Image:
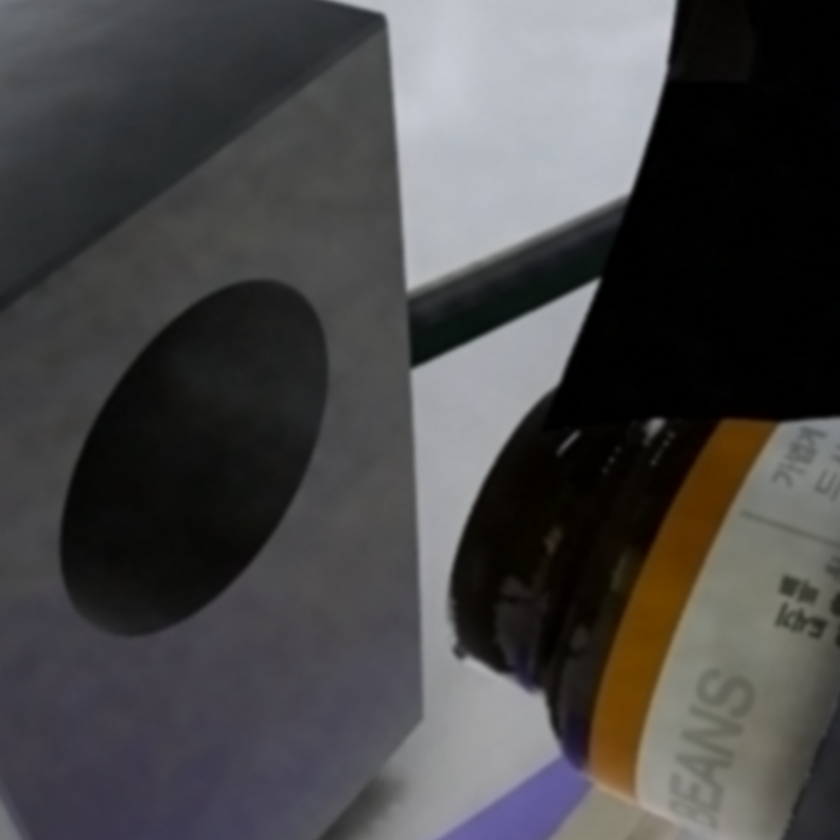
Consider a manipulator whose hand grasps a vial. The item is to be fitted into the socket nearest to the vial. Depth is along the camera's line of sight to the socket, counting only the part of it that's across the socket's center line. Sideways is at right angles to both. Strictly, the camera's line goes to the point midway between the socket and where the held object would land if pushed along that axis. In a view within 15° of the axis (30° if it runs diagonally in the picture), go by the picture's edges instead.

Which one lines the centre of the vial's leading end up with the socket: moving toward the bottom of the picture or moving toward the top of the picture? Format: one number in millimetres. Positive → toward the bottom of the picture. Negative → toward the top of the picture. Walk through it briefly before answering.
Leading end at [536, 524], socket at [206, 464]
Gap along the axis ≈ 23.4 mm
Pushed straight in, it lands at [231, 381]
Its miss has a component of 85.7 px toward the top of the picture
Scale that way ≈ 14.77 px/mm
Offset = 85.7 / 14.77 = 5.8 mm
=> 5.8
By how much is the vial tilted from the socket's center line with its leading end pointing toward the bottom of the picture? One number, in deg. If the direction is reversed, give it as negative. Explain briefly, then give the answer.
Leading end at [536, 524]
10 mm back along its center line: [689, 583]
If it were straight, that would be at [689, 590]
The difference has a component of 5.4 px toward the top of the picture
At about 18.24 px/mm, that's 5.4 / 18.24 = 0.3 mm
Its back end leans asin(0.3 / 10) = 2° that way, so its leading end points toward the bottom of the picture
=> 2
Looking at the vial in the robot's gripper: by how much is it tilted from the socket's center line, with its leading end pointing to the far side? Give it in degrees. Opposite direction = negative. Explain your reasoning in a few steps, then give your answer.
Leading end at [536, 524]
10 mm back along its center line: [689, 583]
If it were straight, that would be at [689, 590]
The difference has a component of 2.8 px to the near side
At about 3.3 px/mm, that's 2.8 / 3.3 = 0.8 mm
Its back end leans asin(0.8 / 10) = 5° that way, so its leading end points to the far side
=> 5
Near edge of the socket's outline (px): [98, 414]
